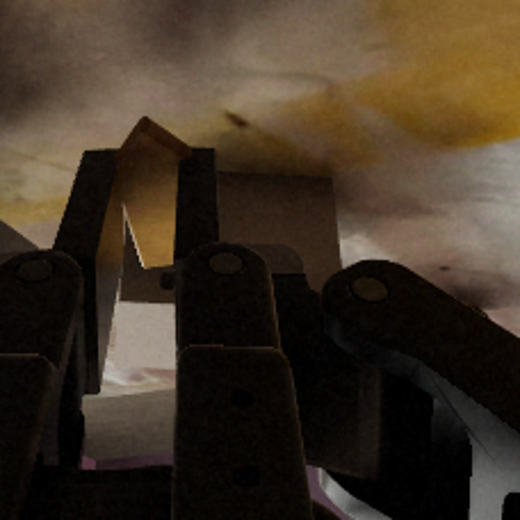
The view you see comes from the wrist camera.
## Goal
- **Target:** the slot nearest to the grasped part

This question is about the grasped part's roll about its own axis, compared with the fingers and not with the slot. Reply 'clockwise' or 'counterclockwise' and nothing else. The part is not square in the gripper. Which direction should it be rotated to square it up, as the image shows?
clockwise
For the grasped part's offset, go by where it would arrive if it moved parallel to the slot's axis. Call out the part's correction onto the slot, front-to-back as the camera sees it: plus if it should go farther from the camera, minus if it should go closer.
+1 mm
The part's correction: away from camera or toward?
Away from the camera.
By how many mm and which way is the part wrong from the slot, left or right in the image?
6 mm left
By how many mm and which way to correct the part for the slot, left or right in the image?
6 mm right
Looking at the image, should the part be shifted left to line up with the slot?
No
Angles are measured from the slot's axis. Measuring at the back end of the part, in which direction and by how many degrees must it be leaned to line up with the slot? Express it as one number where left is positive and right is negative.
-6°
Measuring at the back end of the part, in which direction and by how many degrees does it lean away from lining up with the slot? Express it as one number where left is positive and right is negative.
+6°
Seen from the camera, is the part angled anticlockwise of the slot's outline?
Yes
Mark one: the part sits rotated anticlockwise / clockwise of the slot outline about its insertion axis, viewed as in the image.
anticlockwise
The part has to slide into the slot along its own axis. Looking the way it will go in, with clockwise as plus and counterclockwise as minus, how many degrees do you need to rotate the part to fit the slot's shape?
+7°
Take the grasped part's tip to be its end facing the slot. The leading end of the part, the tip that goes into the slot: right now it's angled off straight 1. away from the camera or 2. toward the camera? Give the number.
1
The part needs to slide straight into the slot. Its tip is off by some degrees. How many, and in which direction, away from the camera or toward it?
8 degrees, away from the camera.
